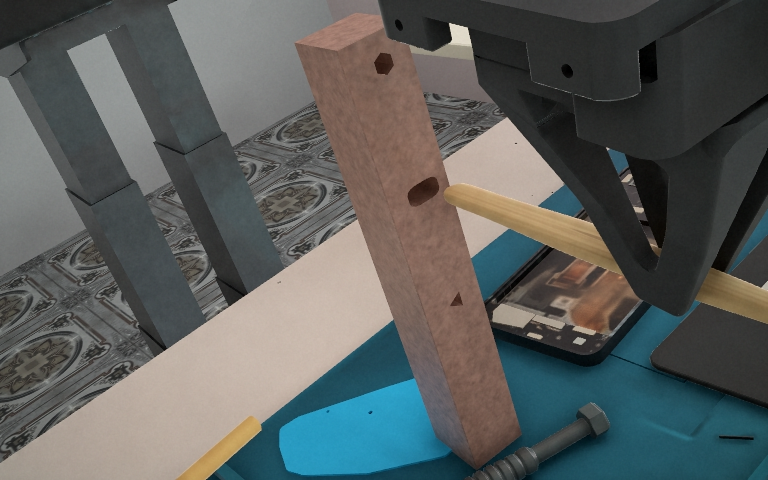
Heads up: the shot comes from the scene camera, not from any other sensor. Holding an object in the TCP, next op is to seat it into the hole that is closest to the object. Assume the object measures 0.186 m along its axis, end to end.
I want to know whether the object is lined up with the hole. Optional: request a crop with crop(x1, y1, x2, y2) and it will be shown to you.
crop(370, 120, 520, 270)
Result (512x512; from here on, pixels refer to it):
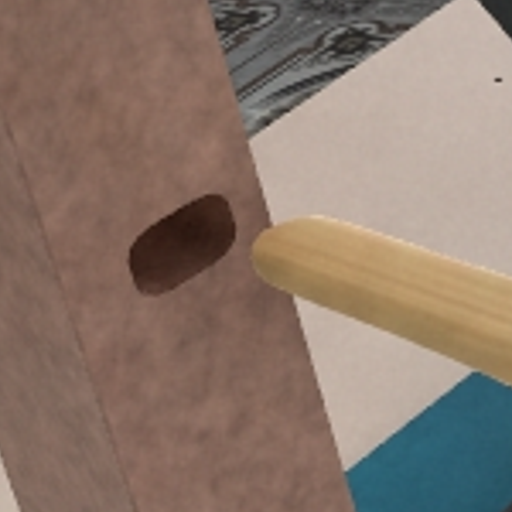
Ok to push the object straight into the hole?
Not yet. Move the object 3.7 mm toward the bottom of the picture and 4.9 mm to the near side. Then guide it straight in.
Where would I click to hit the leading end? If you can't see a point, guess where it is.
x=268, y=239
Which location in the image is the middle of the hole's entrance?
x=182, y=245
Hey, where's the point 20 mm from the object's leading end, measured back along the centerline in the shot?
x=397, y=286
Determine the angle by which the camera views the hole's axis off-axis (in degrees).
39
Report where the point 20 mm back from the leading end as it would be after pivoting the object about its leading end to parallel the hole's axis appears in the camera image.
x=394, y=286
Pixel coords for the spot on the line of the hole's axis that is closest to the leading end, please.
x=220, y=260
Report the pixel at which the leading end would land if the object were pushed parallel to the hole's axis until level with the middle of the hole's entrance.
x=230, y=224
